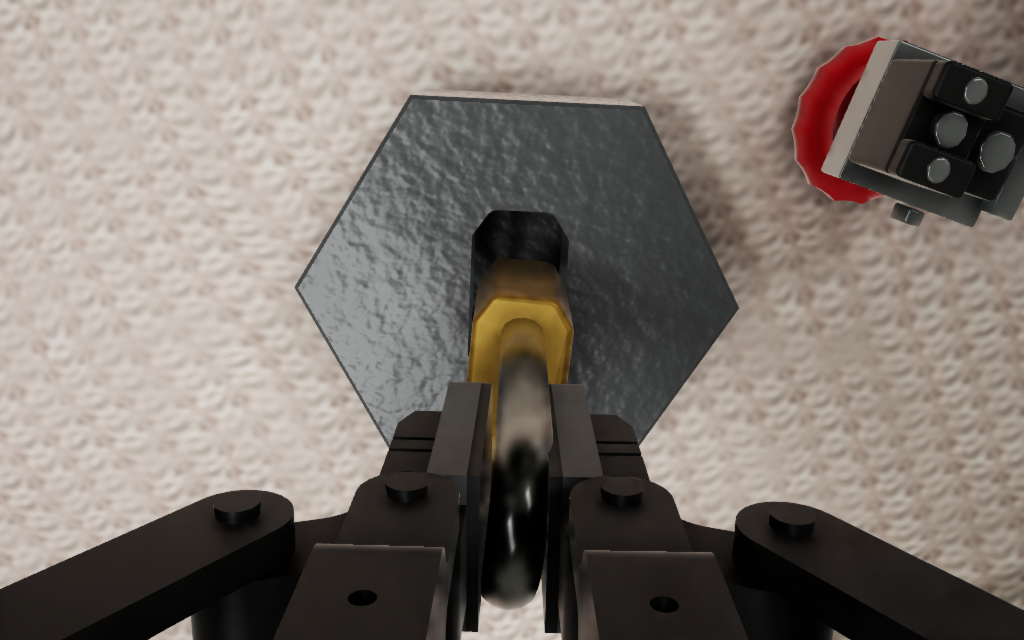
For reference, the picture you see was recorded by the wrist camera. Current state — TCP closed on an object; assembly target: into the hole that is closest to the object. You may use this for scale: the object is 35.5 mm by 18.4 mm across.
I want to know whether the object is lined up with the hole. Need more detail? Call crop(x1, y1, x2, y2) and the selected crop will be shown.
crop(230, 70, 800, 640)
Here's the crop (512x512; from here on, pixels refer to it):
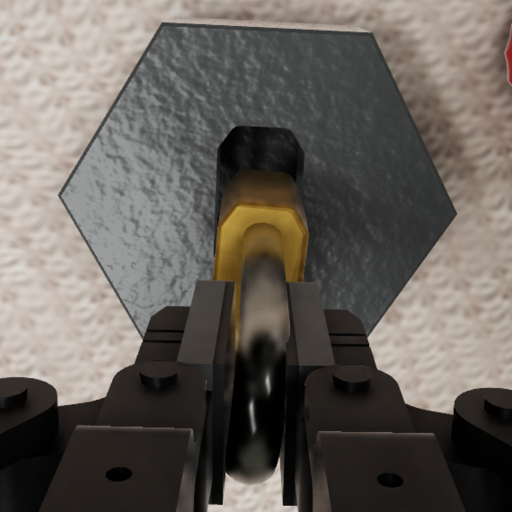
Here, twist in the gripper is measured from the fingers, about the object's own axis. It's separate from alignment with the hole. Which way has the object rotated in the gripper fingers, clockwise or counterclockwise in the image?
Clockwise
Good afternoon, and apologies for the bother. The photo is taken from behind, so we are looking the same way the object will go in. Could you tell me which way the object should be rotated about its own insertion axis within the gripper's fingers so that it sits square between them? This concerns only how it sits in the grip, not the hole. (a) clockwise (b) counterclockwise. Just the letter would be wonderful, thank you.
b
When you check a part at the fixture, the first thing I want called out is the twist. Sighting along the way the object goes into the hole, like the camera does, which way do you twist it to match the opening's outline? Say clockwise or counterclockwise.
counterclockwise
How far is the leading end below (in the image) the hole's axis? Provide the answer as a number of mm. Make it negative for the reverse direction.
8.4
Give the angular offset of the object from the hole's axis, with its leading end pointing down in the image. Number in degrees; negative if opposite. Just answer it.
-1.2
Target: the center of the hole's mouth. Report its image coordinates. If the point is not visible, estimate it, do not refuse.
(258, 205)
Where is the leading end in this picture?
(257, 242)
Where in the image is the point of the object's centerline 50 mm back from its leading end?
(256, 323)
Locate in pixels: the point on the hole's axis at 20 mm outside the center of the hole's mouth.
(258, 227)
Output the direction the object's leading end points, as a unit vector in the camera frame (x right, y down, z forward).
[0.00, -0.28, 0.96]
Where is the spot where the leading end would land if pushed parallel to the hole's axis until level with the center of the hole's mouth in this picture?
(257, 239)
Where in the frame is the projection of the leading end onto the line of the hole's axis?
(258, 207)
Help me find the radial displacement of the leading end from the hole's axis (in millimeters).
8.5 mm
